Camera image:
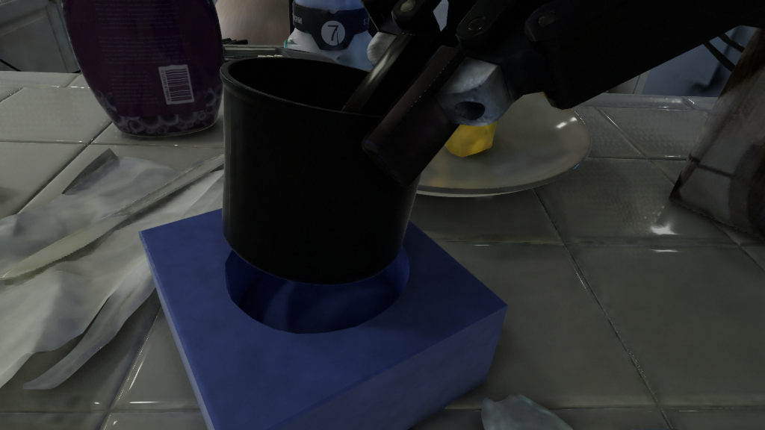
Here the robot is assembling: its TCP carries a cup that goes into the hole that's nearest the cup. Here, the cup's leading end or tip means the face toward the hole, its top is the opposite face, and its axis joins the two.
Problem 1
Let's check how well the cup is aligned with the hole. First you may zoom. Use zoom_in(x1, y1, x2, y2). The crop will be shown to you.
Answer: zoom_in(100, 10, 520, 430)
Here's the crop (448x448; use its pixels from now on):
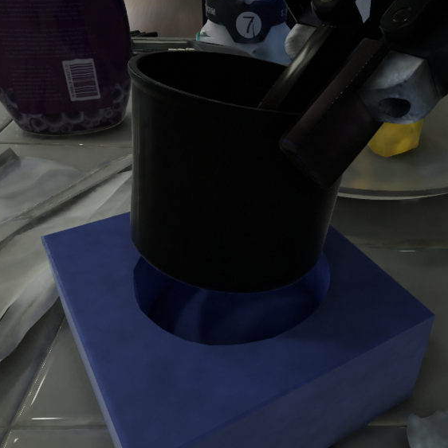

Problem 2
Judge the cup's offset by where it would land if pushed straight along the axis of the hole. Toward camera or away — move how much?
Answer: 5.1 mm toward the camera.

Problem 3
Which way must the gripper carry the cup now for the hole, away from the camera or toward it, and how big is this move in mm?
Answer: Toward the camera, 5.1 mm.

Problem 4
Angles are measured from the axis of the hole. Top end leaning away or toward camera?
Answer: away

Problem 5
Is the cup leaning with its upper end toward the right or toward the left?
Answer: Its upper end is leaning toward the right.

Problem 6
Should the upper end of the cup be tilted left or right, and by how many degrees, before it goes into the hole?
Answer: Left, 10 degrees

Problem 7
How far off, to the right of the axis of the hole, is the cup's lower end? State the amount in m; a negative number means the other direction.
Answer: -0.0020

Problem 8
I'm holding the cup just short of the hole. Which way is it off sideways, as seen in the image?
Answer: Left.
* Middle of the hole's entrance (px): (232, 269)
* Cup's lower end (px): (225, 242)
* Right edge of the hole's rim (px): (328, 263)
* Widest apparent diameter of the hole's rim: 197 px
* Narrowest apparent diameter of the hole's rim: 131 px
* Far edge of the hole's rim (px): (229, 213)
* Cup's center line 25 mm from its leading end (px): (235, 182)
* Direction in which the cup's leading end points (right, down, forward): [-0.21, 0.88, 0.44]
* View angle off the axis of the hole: 49 degrees
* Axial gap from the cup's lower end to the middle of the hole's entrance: 0.0089 m
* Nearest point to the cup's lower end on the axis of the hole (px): (231, 251)
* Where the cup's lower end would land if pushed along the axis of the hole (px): (226, 260)
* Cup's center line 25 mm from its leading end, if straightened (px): (223, 186)
